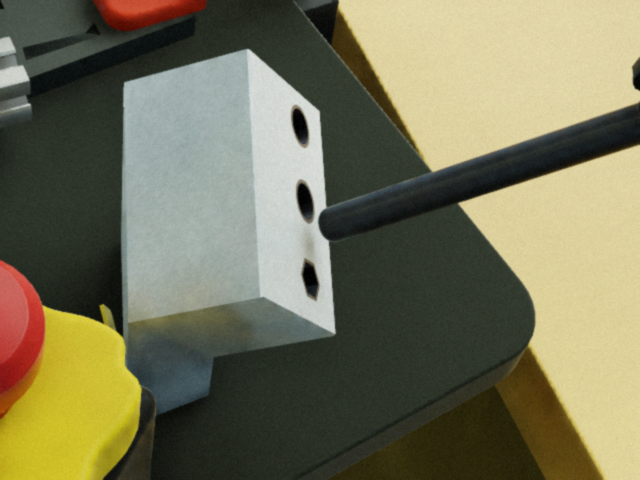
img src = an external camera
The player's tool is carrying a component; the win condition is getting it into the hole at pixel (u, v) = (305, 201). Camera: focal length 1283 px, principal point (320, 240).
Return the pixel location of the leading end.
(323, 227)

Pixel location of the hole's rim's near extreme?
(298, 202)

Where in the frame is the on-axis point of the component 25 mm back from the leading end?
(400, 202)

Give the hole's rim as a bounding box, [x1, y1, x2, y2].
[297, 183, 313, 219]

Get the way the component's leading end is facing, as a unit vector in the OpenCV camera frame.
[-0.83, 0.27, 0.50]

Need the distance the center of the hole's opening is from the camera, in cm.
36.3 cm

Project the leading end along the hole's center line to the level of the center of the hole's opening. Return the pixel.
(308, 230)

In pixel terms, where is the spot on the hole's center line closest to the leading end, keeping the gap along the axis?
(320, 197)

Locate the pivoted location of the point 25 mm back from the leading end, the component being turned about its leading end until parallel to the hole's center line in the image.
(407, 209)

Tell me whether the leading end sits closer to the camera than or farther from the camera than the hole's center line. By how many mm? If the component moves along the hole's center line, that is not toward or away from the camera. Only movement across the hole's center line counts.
2.7 mm closer

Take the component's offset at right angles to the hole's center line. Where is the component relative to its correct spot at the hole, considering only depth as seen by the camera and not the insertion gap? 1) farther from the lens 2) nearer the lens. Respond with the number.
2

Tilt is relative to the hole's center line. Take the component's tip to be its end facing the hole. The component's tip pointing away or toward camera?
away

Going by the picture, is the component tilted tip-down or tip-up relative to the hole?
tip-down

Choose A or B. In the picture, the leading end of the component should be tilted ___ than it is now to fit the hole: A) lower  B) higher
B
